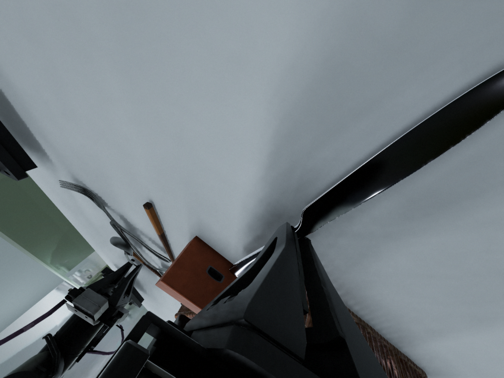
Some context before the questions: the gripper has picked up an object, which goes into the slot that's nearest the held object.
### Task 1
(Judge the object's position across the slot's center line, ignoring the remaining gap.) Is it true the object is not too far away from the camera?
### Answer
No
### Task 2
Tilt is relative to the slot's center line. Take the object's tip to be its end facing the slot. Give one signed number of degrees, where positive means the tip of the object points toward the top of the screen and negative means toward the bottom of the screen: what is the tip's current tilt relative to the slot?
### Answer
-7
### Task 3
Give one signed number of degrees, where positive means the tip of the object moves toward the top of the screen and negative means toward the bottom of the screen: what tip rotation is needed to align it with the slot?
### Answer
7
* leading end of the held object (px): (233, 273)
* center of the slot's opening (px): (215, 274)
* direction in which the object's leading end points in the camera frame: [-0.51, 0.60, 0.62]
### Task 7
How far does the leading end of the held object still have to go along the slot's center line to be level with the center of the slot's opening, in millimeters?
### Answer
Hard to tell at this size: probably 23 to 47 mm. A closer look would help.
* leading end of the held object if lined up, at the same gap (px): (227, 269)
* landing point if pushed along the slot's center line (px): (221, 278)
